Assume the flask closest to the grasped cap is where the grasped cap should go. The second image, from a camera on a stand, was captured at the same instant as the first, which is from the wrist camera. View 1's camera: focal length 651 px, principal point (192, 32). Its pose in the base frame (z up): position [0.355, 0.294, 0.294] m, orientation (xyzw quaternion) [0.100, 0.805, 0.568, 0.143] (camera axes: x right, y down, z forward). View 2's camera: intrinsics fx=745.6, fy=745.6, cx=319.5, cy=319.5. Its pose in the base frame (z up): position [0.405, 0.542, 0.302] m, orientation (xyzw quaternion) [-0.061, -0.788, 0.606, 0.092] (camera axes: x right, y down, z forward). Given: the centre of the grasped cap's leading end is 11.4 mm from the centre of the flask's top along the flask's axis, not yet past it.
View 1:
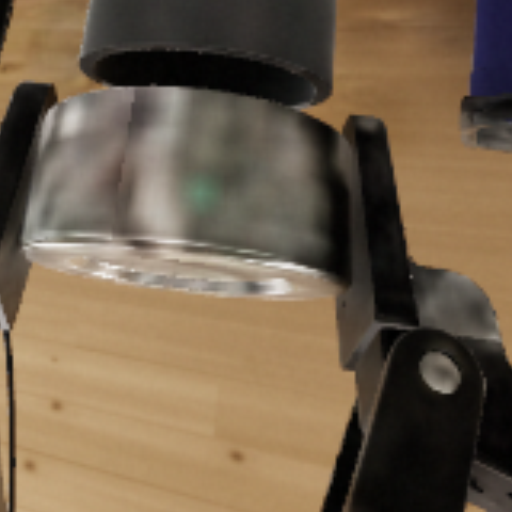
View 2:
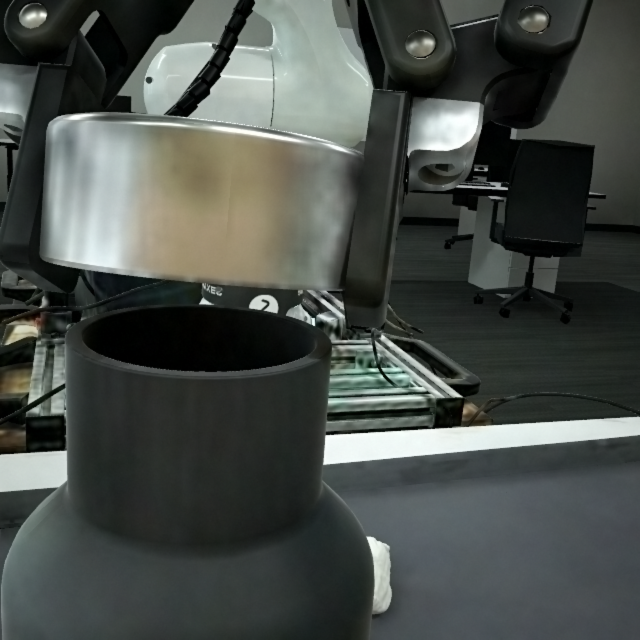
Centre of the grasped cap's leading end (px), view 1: (196, 143)
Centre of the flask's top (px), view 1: (203, 84)
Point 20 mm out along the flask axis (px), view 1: (191, 191)
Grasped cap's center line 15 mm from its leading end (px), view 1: (187, 226)
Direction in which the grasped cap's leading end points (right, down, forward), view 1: [0.10, -0.89, 0.45]
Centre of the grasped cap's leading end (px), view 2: (204, 273)
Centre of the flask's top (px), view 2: (202, 334)
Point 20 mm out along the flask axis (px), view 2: (205, 226)
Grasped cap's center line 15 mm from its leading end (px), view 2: (211, 189)
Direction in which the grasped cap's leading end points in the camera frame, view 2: [-0.10, 0.99, 0.10]
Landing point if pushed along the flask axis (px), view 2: (202, 333)
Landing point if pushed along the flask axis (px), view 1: (203, 84)
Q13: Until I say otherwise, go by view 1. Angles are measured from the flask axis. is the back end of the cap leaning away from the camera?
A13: no
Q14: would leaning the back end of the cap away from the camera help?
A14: yes
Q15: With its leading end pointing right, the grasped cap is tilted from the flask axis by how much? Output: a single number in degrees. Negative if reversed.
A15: -1
